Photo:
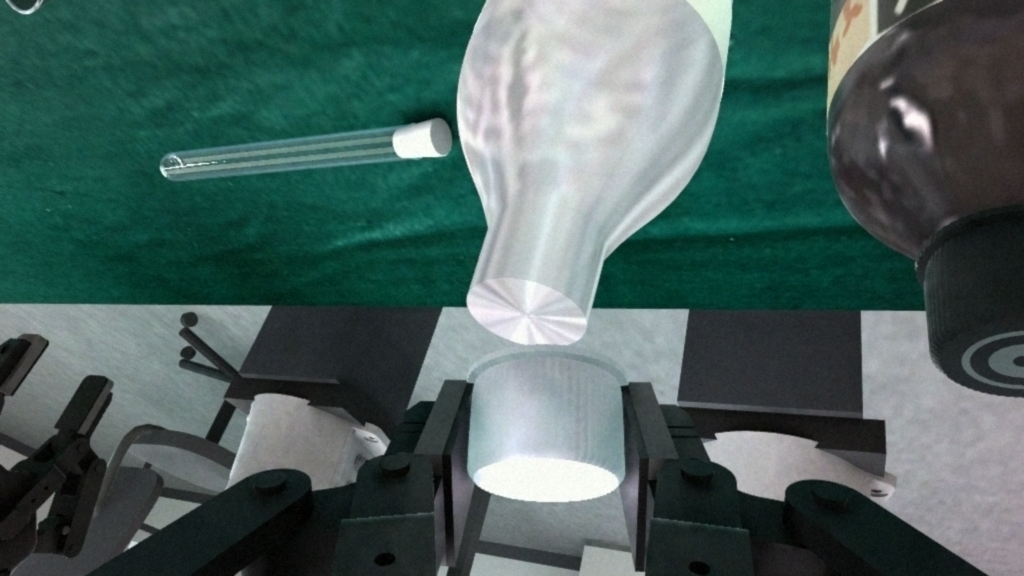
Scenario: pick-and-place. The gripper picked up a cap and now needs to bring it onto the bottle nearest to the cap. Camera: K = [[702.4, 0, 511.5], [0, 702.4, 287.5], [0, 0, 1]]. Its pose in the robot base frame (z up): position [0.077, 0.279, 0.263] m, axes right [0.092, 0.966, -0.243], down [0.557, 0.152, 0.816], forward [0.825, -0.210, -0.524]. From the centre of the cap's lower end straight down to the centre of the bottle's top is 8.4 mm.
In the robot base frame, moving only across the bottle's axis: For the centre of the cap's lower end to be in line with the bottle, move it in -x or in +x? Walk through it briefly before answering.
Move right ≈ -7.9 mm, along [0.18, 0.98, 0.00]
Move away from the camera ≈ -10.4 mm, along [0.98, -0.18, 0.00]
x: -7.9 × 0.18 + -10.4 × 0.98 = -11.6 mm
Answer: -x
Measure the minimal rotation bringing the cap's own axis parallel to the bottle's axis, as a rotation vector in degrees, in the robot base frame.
[12, -2, 0]
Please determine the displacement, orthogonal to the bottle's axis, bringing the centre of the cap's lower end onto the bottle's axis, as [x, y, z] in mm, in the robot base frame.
[-11.7, -5.9, 0.0]
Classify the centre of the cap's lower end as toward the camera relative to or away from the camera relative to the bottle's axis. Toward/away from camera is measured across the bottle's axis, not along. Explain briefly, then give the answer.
Leading end at [547, 380], bottle at [525, 315]
Gap along the axis ≈ 8.4 mm
Pushed straight on, it lands at [555, 347]
Its miss has a component of 23.2 px away from the camera
Scale that way ≈ 2.23 px/mm
Offset = 23.2 / 2.23 = 10.4 mm
Answer: Away
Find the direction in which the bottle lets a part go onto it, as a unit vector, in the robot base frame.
[0.00, 0.00, -1.00]
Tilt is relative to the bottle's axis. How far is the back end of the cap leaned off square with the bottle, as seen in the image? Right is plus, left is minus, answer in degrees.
12°
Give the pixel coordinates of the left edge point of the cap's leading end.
[467, 374]
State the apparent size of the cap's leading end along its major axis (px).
160 px
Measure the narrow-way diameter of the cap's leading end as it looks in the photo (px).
67 px
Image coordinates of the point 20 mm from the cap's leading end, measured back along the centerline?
[545, 472]
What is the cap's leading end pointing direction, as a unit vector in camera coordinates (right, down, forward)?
[0.04, -0.85, 0.53]
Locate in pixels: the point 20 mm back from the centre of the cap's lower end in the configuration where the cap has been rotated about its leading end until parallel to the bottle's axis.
[525, 468]
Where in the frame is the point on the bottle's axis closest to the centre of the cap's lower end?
[516, 350]
